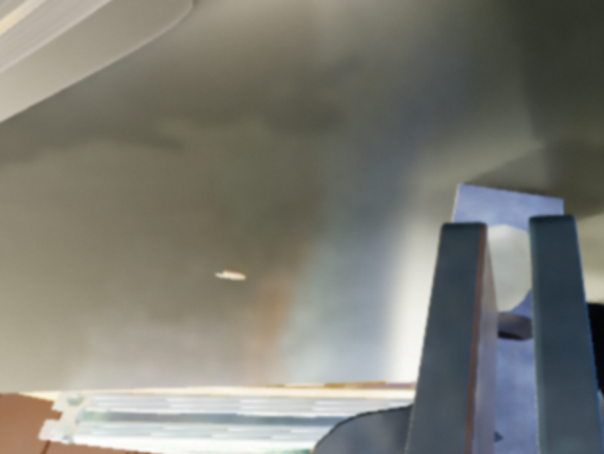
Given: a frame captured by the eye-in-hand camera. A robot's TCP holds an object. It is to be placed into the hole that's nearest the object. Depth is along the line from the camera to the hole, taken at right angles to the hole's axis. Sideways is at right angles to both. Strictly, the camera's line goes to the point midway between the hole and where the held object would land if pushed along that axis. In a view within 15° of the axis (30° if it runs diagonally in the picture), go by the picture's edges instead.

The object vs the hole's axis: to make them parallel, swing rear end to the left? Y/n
no
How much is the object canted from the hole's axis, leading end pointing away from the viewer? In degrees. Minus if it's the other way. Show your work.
Leading end at (496, 310)
20 mm back along its center line: (504, 229)
If it were straight, that would be at (512, 265)
The difference has a component of 33.1 px away from the viewer
At about 6.2 px/mm, that's 33.1 / 6.2 = 5.3 mm
Its rear end leans asin(5.3 / 20) = 15° that way, so its leading end points toward the viewer
Final answer: -15
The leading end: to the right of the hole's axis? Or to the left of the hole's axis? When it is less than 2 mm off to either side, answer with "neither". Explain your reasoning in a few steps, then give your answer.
Leading end at (496, 310), hole at (500, 324)
Gap along the axis ≈ 7.7 mm
Pushed straight in, it lands at (492, 323)
Its miss has a component of 8.1 px to the left
Scale that way ≈ 5.33 px/mm
Offset = 8.1 / 5.33 = 1.5 mm
Final answer: neither
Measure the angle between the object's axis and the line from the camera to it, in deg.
36 degrees
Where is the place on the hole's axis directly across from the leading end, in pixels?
(505, 311)
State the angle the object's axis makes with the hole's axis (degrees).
18 degrees
